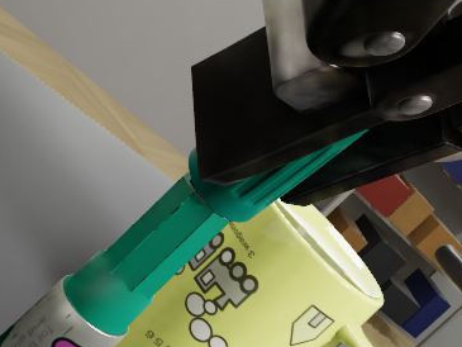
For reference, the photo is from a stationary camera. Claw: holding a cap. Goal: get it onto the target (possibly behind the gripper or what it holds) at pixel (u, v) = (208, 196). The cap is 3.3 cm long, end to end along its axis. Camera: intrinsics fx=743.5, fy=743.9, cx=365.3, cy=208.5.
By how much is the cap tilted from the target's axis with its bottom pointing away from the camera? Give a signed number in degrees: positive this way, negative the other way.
21
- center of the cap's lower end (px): (223, 183)
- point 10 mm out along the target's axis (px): (246, 160)
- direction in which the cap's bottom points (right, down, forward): [-0.76, 0.48, 0.43]
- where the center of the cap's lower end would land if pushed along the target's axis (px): (209, 196)
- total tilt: 22°
